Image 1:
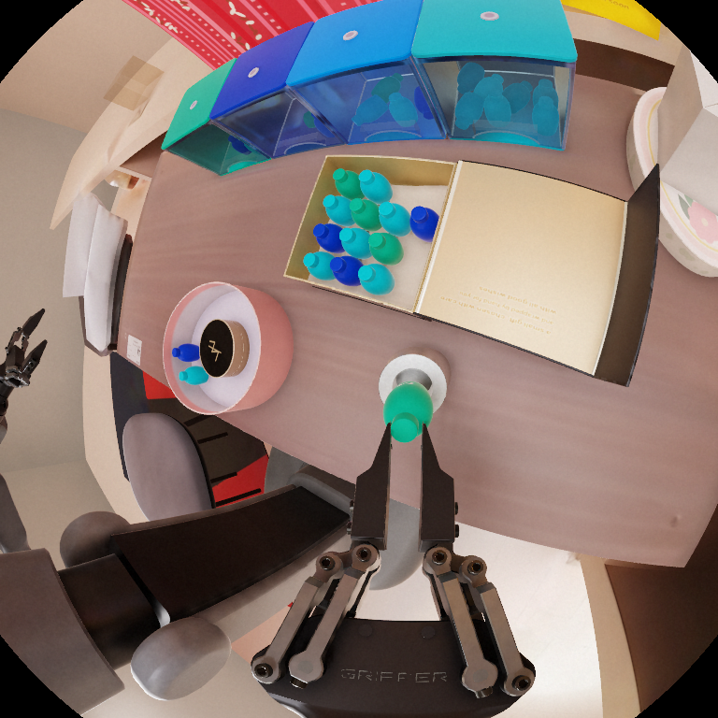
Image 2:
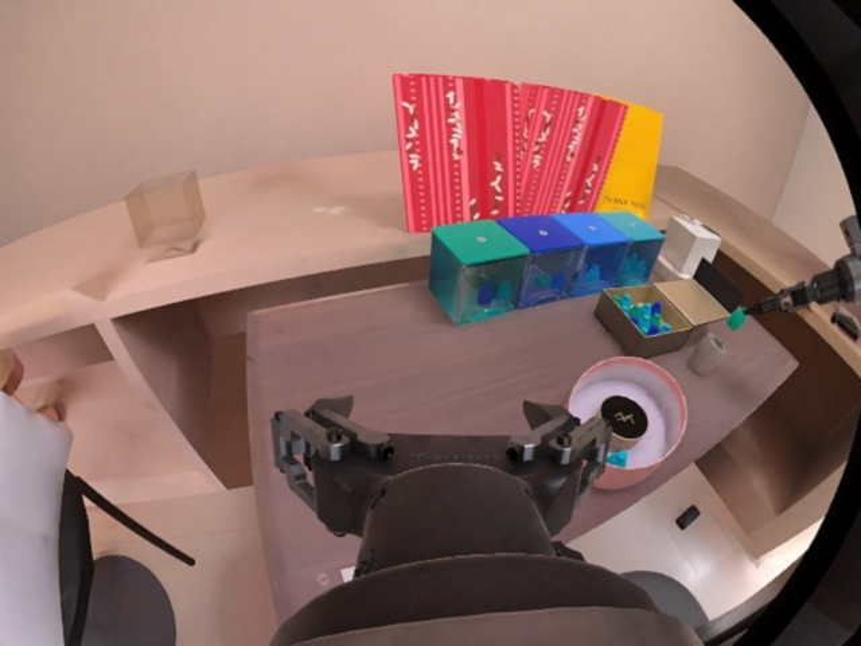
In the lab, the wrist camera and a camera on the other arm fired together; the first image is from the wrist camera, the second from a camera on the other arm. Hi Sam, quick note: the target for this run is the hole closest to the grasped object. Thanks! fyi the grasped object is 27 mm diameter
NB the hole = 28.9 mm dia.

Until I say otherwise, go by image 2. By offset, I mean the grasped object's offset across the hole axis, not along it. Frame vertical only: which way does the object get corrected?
Toward the bottom

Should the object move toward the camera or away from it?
toward

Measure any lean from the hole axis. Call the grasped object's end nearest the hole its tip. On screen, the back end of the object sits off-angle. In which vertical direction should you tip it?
Up

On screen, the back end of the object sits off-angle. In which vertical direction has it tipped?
Down
